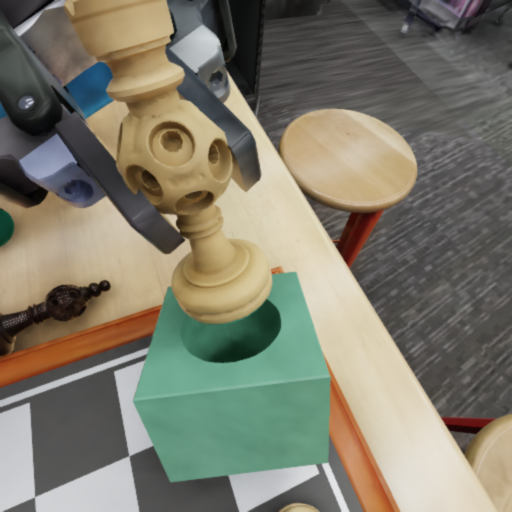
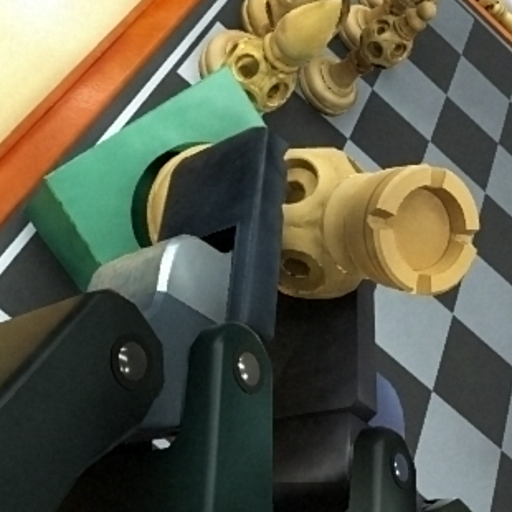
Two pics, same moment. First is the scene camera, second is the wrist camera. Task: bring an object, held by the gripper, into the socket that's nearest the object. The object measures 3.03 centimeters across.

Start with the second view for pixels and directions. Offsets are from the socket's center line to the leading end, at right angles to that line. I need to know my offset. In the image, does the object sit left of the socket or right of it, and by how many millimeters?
Left of it, 0.9 mm
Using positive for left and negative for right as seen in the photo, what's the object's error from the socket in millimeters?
+0.9 mm
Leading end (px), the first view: x=226, y=288
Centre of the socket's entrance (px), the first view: x=231, y=323
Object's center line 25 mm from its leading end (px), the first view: x=203, y=225
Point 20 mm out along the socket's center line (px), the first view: x=222, y=274
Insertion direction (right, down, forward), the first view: [0.10, 0.86, 0.50]
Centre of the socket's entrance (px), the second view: x=200, y=211
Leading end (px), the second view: x=208, y=212
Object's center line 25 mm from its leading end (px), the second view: x=258, y=214
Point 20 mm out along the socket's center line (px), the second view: x=217, y=213
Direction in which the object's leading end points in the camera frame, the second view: [-0.38, 0.05, 0.92]
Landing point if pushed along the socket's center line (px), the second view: x=197, y=211
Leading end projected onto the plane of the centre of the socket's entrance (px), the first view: x=232, y=321
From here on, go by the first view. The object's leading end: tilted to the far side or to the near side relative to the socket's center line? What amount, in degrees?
Far side, 9 degrees
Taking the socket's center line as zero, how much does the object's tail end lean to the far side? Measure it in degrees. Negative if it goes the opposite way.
-9
